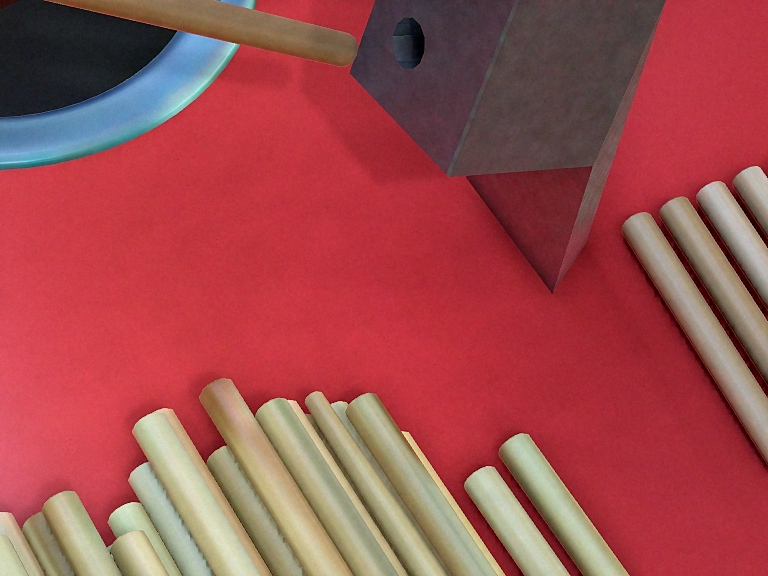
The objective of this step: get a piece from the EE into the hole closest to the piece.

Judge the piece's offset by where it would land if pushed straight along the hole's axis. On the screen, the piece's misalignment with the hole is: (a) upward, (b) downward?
(b) downward
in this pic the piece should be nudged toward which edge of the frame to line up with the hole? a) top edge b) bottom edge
a
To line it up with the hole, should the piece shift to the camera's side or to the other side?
the camera's side
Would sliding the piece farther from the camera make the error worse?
Yes
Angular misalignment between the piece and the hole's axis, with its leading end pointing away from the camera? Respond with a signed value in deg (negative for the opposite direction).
18.8
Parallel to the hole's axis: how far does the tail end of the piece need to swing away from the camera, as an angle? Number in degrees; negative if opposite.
18.8
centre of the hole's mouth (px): (408, 43)
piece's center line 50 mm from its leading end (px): (182, 11)
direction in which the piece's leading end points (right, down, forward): [0.55, 0.04, 0.83]
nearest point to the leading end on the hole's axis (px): (372, 44)
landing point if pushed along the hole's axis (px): (380, 49)
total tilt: 20.6 deg
